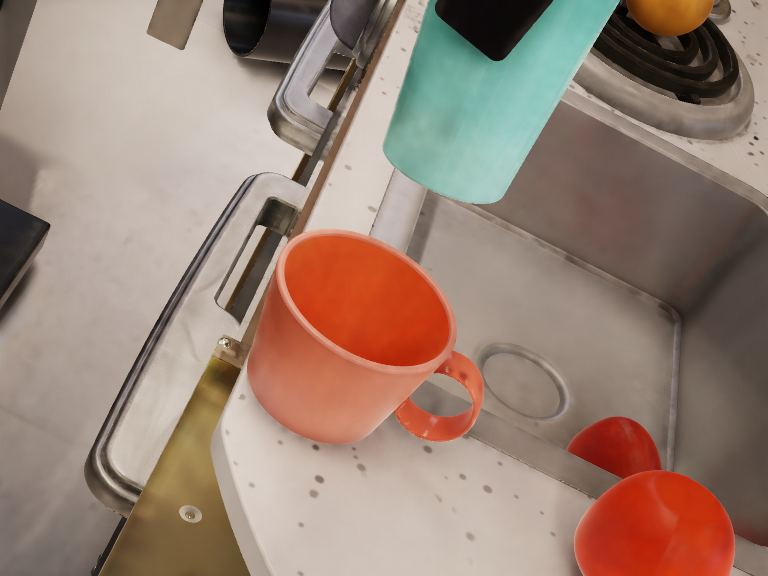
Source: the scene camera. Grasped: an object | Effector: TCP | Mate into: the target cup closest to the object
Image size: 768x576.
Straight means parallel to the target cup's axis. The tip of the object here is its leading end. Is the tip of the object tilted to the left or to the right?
The tip is tilted to the right.

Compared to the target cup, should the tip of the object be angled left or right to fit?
Left.

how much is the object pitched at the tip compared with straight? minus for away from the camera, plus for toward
+11°

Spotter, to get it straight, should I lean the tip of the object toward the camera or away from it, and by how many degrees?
Away from the camera, 11°

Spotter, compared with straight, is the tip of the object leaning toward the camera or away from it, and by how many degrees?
Toward the camera, 11°

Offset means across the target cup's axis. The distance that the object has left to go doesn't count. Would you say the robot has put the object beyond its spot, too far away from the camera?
Yes

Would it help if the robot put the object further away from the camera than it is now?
No
